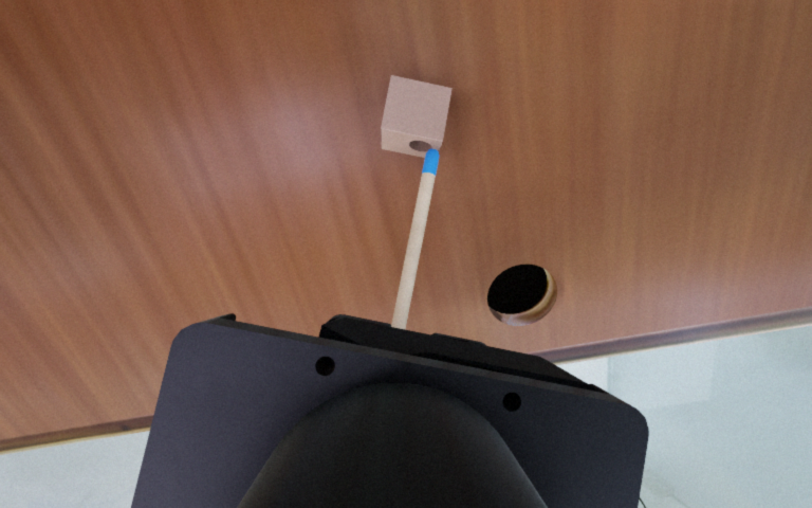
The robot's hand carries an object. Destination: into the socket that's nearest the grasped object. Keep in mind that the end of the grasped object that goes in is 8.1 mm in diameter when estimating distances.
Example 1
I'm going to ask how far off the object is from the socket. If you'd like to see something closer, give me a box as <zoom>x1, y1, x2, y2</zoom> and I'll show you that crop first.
<zoom>390, 110, 500, 220</zoom>
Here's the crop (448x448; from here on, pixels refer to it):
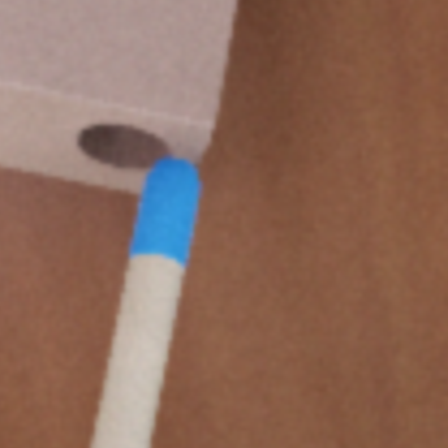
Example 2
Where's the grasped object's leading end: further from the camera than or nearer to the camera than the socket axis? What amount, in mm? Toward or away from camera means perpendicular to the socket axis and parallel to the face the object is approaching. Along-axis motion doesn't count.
0.3 mm further
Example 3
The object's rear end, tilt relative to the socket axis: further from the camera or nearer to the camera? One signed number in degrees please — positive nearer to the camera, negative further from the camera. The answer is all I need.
1
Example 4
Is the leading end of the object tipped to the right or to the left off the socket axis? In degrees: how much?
1 degree right
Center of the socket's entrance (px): [123, 147]
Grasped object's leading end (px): [176, 167]
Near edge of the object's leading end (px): [178, 156]
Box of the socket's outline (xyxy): [76, 123, 170, 169]
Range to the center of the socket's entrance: 18.5 cm
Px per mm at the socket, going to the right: 7.1
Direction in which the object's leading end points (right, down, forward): [0.20, -0.97, 0.12]
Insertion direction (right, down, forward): [0.18, -0.98, 0.10]
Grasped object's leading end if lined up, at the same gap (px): [122, 157]
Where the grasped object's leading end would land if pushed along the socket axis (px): [177, 158]
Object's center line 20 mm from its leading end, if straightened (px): [151, 304]
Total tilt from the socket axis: 2 degrees
